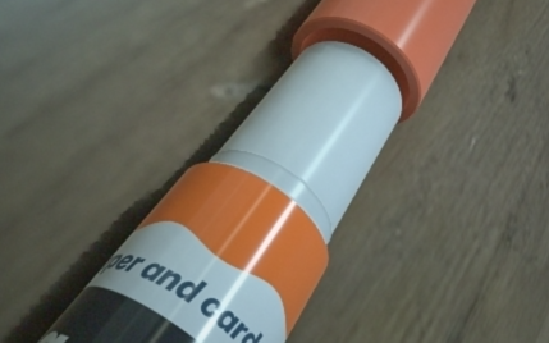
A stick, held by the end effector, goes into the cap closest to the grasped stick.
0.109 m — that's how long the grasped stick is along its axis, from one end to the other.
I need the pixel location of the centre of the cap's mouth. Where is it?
(352, 77)
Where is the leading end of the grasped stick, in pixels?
(346, 90)
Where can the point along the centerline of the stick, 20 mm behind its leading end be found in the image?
(292, 167)
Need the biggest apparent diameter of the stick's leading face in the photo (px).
117
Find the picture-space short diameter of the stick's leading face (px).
82
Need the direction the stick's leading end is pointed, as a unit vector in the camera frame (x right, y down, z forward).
[0.46, -0.65, 0.61]
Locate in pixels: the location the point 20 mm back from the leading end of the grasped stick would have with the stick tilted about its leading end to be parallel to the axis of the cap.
(290, 175)
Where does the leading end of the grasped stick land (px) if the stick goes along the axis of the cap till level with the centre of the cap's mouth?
(351, 83)
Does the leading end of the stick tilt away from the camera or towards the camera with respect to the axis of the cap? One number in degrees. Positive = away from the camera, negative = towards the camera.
+6.6
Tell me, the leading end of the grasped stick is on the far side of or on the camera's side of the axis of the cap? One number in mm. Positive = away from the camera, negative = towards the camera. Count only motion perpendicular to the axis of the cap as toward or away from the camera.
+1.7
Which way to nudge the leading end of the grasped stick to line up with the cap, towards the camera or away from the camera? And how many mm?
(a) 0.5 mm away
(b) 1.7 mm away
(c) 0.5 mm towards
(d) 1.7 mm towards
d
